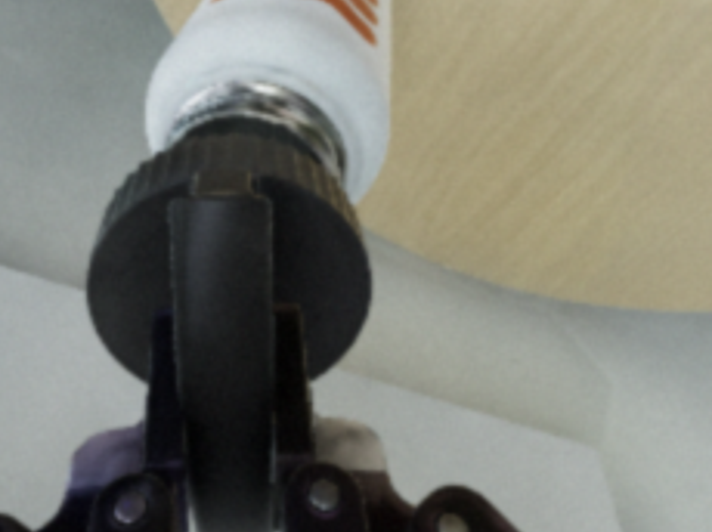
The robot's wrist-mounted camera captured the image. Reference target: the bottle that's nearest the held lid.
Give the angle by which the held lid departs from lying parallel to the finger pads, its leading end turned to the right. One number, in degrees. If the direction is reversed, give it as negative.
0

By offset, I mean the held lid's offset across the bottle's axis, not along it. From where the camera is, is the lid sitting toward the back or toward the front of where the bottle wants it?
front

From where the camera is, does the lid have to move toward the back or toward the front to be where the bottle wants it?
back
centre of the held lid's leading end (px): (232, 251)
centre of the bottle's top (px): (246, 189)

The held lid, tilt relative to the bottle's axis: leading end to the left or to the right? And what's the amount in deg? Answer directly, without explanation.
9 degrees left

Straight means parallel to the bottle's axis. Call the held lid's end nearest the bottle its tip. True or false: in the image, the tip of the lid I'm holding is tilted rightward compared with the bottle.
False
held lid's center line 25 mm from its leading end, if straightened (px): (210, 321)
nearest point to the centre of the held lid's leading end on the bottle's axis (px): (219, 274)
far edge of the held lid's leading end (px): (204, 350)
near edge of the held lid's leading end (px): (265, 135)
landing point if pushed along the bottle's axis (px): (258, 167)
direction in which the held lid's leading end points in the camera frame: [-0.07, -0.44, 0.90]
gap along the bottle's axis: 40 mm

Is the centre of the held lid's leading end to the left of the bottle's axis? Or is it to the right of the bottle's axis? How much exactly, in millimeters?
1 mm right
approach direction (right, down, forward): [0.13, -0.54, 0.83]

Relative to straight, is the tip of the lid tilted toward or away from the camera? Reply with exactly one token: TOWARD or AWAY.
AWAY
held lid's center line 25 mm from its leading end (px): (231, 311)
